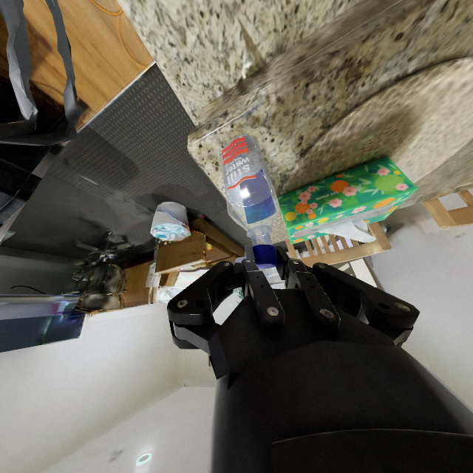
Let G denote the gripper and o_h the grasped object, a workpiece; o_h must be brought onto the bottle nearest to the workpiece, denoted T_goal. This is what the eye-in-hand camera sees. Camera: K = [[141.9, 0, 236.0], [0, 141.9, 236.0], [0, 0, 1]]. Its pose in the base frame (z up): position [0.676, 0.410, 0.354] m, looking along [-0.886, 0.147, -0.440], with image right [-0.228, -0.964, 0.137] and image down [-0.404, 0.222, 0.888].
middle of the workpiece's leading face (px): [262, 249]
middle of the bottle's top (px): [262, 246]
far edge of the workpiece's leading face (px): [263, 253]
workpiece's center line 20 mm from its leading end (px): [263, 266]
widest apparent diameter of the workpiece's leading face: 25 px
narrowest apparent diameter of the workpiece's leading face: 9 px
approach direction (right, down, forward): [-0.14, -0.89, 0.44]
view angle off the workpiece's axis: 70°
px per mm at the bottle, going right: 0.8
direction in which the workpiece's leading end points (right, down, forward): [0.02, -0.90, 0.43]
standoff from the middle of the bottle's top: 4.5 mm
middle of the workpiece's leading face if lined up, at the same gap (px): [263, 249]
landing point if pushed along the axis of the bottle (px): [262, 245]

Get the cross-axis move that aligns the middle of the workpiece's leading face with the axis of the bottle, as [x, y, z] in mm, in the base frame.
[-2.9, -0.7, 0.0]

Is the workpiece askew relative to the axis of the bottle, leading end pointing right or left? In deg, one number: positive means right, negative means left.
9

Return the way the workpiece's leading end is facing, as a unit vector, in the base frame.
[-0.02, -0.16, -0.99]

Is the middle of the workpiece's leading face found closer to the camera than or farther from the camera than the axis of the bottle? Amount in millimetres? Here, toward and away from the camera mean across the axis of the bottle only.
Can't tell exactly from this view: somewhere between 11.0 mm closer and 3.0 mm farther. A closer look or another angle would help.

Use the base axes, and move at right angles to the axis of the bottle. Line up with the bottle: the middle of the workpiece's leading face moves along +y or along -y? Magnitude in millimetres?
-y, 0.7 mm
